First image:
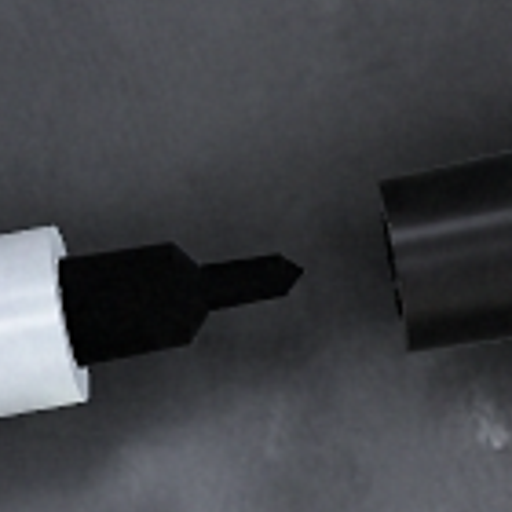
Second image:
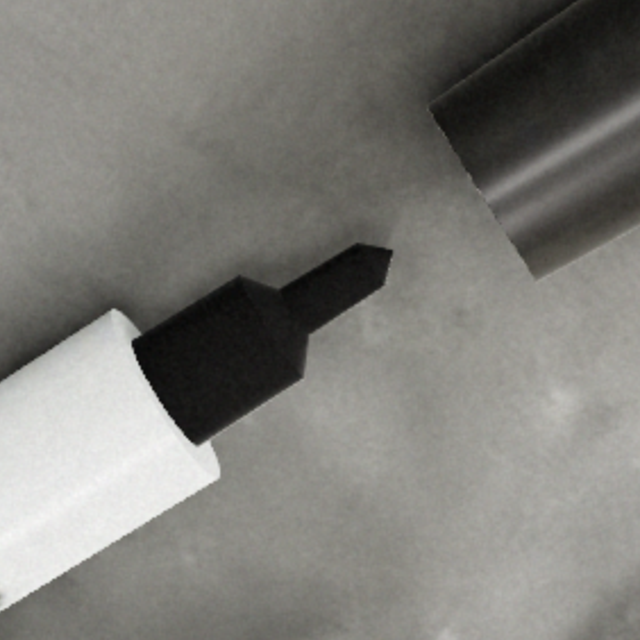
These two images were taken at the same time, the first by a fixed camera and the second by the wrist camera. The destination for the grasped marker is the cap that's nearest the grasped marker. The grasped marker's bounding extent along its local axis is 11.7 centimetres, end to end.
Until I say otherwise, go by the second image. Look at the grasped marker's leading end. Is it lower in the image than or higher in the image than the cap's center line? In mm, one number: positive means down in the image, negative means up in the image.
0.1
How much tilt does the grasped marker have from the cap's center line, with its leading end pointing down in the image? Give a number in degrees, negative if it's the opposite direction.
0
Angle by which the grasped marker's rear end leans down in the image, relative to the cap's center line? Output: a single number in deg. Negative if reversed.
0
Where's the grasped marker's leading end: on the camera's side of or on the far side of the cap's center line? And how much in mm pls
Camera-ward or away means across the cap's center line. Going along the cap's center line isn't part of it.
Camera's side, 1.6 mm
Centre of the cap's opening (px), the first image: (392, 267)
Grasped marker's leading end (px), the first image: (304, 270)
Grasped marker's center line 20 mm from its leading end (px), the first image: (81, 311)
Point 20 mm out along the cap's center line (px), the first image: (172, 306)
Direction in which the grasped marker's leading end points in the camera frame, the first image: [0.98, -0.18, 0.11]
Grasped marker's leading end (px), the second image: (393, 250)
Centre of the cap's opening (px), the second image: (481, 194)
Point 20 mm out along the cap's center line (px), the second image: (260, 330)
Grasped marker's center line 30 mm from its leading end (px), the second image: (71, 452)
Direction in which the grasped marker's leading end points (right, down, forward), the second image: [0.82, -0.52, -0.21]
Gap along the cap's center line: 7.8 mm
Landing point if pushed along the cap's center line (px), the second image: (482, 195)
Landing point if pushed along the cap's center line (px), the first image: (390, 254)
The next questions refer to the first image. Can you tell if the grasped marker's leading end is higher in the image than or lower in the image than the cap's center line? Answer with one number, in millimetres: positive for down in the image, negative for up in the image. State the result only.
-1.1
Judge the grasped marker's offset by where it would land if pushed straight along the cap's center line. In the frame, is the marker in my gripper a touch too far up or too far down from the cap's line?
up
